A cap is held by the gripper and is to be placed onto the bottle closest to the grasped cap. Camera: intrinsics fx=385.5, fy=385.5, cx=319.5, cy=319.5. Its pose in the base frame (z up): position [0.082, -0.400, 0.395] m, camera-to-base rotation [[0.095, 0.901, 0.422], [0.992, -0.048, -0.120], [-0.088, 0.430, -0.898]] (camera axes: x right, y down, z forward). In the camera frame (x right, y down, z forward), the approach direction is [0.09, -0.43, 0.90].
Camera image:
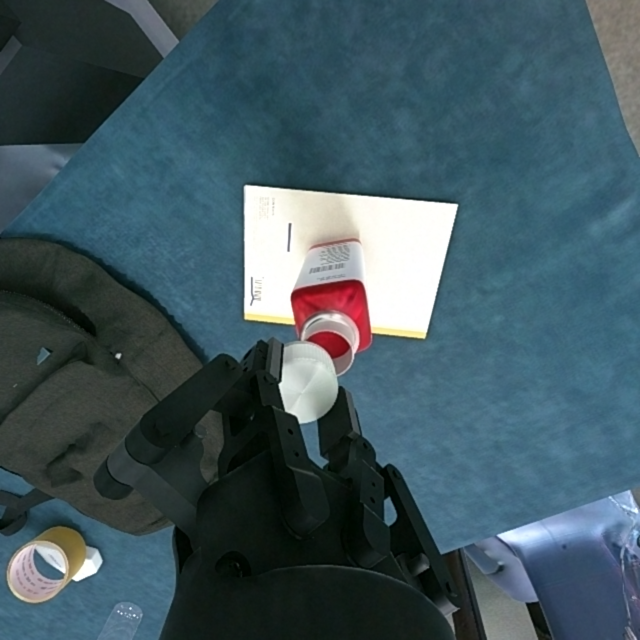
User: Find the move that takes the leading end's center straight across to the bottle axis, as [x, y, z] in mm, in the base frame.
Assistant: [2.7, 13.9, 0.0]
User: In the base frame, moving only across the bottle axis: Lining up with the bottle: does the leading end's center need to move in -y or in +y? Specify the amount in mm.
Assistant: +y, 13.9 mm
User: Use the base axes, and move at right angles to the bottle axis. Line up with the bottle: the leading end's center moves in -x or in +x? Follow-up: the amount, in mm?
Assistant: +x, 2.7 mm
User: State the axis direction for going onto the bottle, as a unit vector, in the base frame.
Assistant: [0.00, 0.00, -1.00]
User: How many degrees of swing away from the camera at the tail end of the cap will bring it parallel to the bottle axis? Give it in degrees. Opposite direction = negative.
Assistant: 6
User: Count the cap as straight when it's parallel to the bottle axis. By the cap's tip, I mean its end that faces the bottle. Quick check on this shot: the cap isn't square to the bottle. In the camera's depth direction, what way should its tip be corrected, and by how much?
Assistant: Toward the camera, 6°
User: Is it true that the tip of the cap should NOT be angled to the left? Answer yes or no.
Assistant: yes
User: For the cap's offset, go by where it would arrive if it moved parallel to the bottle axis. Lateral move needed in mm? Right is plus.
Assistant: 14.2 mm
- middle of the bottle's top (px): (326, 354)
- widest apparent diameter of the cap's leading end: 71 px
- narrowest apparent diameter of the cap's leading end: 63 px
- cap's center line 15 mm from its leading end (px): (301, 387)
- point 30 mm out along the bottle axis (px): (322, 382)
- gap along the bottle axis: 24.6 mm
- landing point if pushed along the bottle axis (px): (304, 351)
